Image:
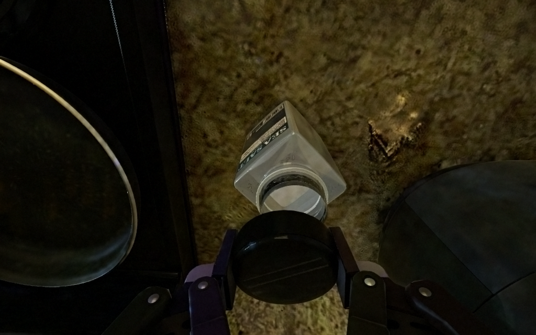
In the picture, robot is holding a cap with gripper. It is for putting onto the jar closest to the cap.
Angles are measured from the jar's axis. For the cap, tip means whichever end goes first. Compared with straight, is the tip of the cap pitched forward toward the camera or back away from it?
The tip is pitched forward toward the camera.
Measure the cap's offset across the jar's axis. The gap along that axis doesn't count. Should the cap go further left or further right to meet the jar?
right
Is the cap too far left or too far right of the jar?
left
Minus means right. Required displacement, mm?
-8.1 mm
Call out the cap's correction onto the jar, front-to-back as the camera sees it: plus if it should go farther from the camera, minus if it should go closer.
+5.0 mm
